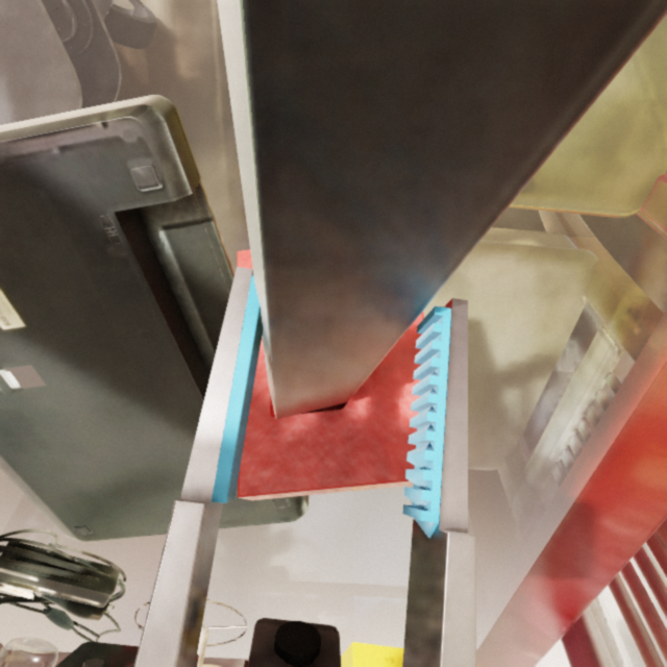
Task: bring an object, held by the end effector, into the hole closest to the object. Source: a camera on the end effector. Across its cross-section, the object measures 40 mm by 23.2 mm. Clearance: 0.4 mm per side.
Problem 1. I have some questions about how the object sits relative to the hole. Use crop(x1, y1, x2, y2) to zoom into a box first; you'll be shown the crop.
crop(60, 120, 440, 500)
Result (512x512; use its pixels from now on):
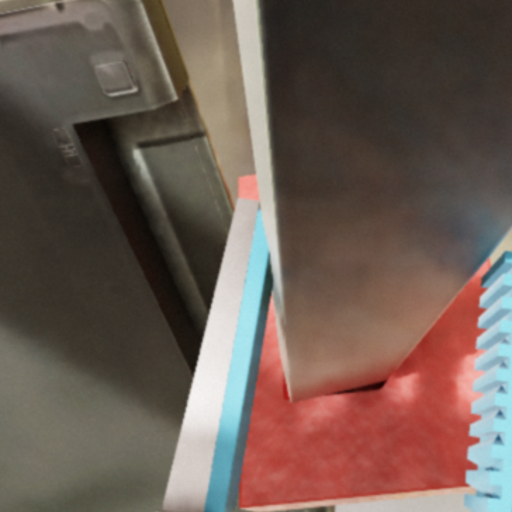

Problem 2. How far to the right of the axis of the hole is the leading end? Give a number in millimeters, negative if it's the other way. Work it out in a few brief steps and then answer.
Leading end at [341, 356], hole at [338, 360]
Gap along the axis ≈ 9.2 mm
Pushed straight in, it lands at [345, 364]
Its miss has a component of 7.3 px to the right
Scale that way ≈ 2.78 px/mm
Offset = 7.3 / 2.78 = 2.6 mm
Final answer: +2.6

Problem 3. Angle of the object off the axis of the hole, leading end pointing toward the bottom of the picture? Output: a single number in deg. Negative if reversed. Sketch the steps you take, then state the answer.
Leading end at [341, 356]
50 mm back along its center line: [352, 321]
If it were straight, that would be at [308, 305]
The difference has a component of 16.0 px toward the bottom of the picture
At about 3.46 px/mm, that's 16.0 / 3.46 = 4.6 mm
Its back end leans asin(4.6 / 50) = 5° that way, so its leading end points toward the top of the picture
Final answer: -5

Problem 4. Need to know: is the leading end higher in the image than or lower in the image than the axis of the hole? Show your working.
Leading end at [341, 356], hole at [338, 360]
Gap along the axis ≈ 9.2 mm
Pushed straight in, it lands at [345, 364]
Its miss has a component of 3.4 px toward the bottom of the picture
Scale that way ≈ 2.72 px/mm
Offset = 3.4 / 2.72 = 1.2 mm
Final answer: Lower

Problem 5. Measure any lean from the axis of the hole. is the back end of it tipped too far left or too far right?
right

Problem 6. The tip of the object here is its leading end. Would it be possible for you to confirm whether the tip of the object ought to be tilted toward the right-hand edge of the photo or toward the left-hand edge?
It ought to be tilted toward the right-hand edge.

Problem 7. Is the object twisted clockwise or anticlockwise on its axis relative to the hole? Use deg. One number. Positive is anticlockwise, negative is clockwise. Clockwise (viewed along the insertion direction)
+10

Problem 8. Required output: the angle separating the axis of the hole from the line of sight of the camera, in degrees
19°

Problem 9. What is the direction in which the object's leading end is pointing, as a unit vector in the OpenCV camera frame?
[-0.10, 0.29, 0.95]

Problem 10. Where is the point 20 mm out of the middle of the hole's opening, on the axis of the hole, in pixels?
[327, 344]
